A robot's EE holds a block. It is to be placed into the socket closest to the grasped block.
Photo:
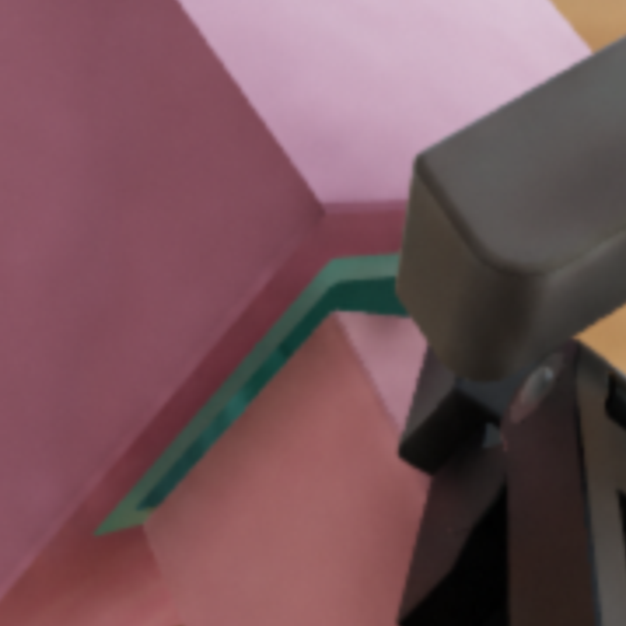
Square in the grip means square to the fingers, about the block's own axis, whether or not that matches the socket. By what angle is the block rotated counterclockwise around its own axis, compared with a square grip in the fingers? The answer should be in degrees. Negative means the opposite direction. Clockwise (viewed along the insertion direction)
-1

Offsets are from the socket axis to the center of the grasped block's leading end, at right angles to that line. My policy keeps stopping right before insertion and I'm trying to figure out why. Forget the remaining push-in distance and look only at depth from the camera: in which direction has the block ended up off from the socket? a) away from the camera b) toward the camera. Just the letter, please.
b

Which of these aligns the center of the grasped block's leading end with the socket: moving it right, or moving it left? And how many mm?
right, 1.3 mm

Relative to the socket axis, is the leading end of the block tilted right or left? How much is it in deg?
right, 6°

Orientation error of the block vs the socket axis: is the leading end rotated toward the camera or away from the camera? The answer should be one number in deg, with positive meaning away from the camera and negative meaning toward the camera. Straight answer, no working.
9
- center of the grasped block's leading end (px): (355, 424)
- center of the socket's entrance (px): (345, 383)
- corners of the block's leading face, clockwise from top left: (331, 305), (565, 328), (374, 514), (137, 524)
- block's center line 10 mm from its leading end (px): (404, 517)
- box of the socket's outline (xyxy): [131, 262, 548, 512]
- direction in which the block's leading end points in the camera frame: [-0.41, -0.77, 0.49]
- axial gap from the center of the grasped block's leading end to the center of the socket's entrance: 4.6 mm
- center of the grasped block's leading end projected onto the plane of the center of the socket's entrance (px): (329, 384)
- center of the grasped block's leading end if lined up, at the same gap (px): (372, 423)
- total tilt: 10°
